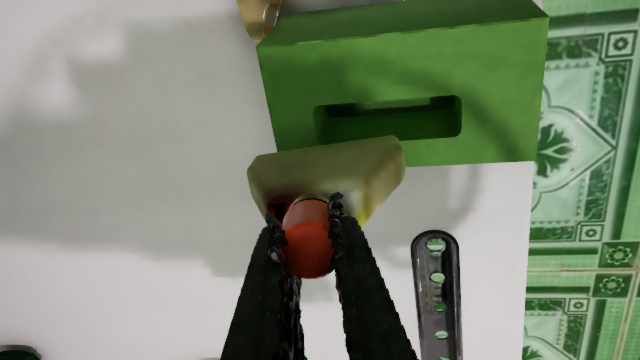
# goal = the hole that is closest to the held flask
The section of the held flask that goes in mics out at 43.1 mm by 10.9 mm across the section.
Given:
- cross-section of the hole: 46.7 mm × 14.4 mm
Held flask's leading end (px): (327, 160)
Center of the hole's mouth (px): (386, 121)
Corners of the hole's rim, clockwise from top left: (311, 105), (461, 94), (461, 137), (317, 145)
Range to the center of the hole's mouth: 15.9 cm
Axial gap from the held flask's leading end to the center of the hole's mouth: 20.0 mm
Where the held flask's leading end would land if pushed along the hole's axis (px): (335, 131)

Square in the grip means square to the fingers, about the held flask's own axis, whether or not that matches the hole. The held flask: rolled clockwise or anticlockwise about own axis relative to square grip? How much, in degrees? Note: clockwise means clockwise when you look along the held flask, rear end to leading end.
2° anticlockwise

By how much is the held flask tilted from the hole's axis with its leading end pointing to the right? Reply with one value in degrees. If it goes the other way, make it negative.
-1

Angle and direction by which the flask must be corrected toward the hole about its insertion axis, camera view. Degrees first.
4° clockwise

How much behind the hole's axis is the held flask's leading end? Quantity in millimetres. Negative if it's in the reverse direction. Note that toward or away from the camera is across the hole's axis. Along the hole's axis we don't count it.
+6.6

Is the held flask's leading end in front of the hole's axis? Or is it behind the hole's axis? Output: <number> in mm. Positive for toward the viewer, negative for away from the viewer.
-6.6

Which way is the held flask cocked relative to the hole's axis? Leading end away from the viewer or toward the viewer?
Away

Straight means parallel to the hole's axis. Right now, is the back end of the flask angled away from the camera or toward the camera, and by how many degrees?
Toward the camera, 13 degrees
